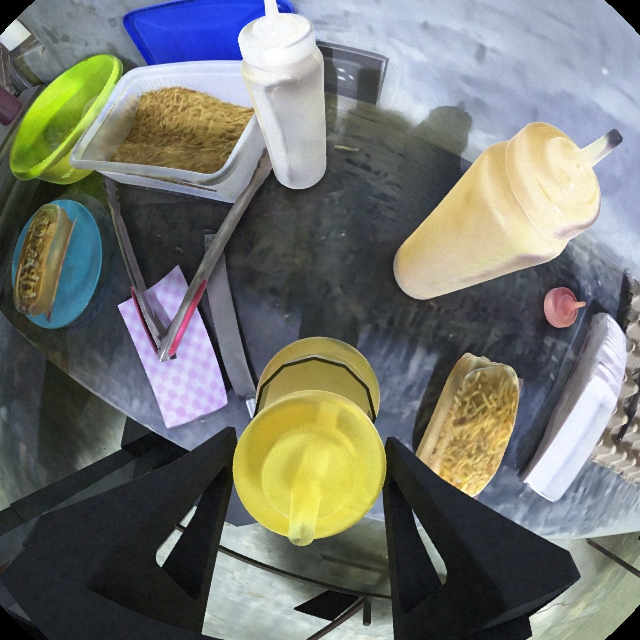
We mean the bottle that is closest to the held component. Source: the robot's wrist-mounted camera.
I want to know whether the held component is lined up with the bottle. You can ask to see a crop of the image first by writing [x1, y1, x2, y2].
[160, 300, 450, 590]
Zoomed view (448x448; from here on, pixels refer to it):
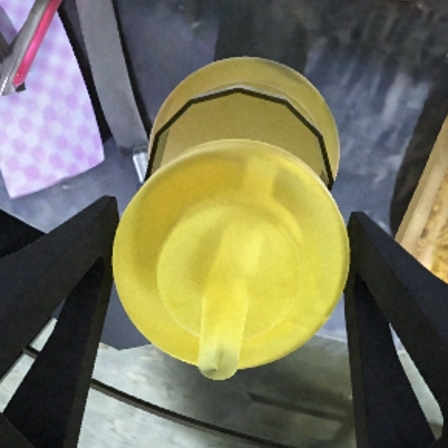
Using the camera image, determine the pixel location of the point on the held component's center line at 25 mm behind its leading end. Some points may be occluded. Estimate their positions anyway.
(227, 288)
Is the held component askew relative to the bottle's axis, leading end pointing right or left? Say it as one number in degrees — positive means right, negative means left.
-0.8
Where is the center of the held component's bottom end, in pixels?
(232, 247)
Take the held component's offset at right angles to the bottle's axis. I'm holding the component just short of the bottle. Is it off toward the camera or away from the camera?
It's off away from the camera.
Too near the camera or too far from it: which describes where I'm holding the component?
Too far from it.
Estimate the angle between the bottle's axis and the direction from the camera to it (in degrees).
16.0
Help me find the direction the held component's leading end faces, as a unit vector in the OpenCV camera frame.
[0.00, 0.13, 0.99]
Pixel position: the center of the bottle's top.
(238, 182)
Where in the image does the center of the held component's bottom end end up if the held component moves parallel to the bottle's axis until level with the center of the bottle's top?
(234, 233)
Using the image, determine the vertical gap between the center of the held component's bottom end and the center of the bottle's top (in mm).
10
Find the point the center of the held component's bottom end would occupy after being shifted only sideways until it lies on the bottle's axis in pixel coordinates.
(236, 193)
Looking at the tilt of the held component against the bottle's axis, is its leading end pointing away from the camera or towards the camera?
Away
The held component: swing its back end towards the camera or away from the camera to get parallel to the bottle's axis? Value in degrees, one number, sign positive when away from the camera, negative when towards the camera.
4.2
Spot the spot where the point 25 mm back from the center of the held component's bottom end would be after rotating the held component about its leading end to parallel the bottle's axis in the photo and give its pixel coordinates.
(224, 295)
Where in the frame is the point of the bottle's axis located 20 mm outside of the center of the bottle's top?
(234, 206)
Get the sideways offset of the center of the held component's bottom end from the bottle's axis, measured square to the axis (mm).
15
